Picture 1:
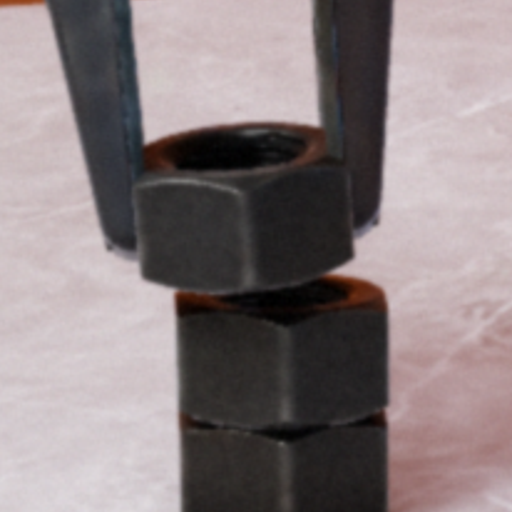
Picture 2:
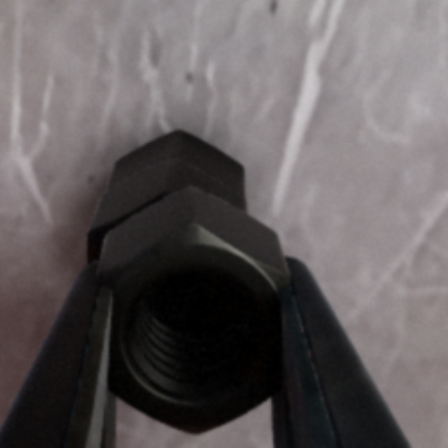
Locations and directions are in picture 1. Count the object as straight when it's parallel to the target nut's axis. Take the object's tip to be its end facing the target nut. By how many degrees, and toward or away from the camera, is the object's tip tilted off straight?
6 degrees, away from the camera.
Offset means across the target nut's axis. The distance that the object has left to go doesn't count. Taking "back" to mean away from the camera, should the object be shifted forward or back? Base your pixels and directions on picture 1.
back
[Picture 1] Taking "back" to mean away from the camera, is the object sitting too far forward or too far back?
too far forward
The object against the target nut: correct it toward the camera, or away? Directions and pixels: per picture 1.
away
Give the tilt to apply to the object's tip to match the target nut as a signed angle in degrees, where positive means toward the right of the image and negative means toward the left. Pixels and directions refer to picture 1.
-4°
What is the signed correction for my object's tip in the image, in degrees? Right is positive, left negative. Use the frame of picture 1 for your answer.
-4°
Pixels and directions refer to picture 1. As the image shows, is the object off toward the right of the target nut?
No
